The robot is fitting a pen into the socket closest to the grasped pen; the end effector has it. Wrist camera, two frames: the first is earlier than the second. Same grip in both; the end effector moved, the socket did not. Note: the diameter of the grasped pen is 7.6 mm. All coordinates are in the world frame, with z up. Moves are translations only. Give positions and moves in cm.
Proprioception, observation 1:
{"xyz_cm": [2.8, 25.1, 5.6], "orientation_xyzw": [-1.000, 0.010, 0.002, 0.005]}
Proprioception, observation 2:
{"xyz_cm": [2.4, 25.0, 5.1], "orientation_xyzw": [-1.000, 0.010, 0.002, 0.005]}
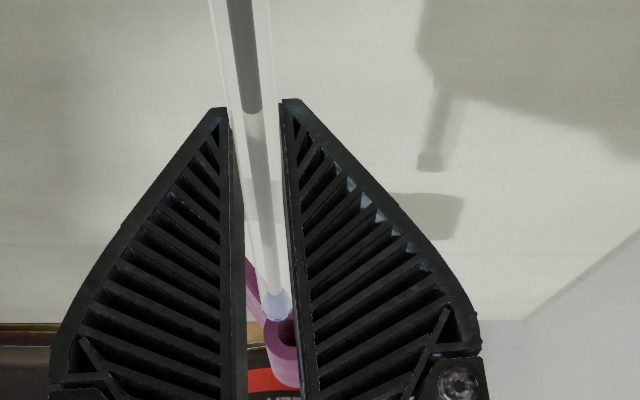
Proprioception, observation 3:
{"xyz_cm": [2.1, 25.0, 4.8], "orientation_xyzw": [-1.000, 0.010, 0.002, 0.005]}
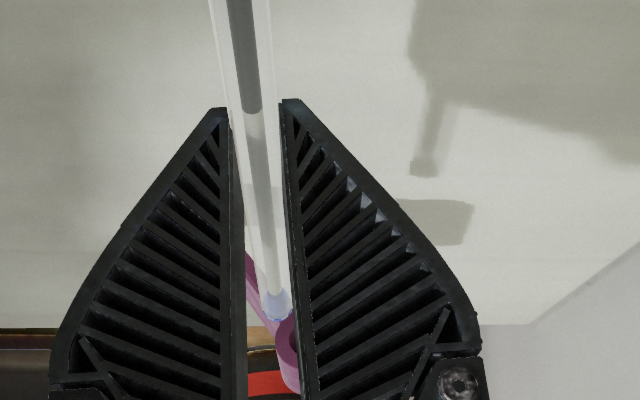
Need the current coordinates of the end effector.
[2.1, 25.0, 4.8]
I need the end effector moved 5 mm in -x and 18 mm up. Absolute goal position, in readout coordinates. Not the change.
[1.6, 25.0, 6.6]
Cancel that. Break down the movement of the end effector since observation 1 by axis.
[-0.7, -0.1, -0.8]
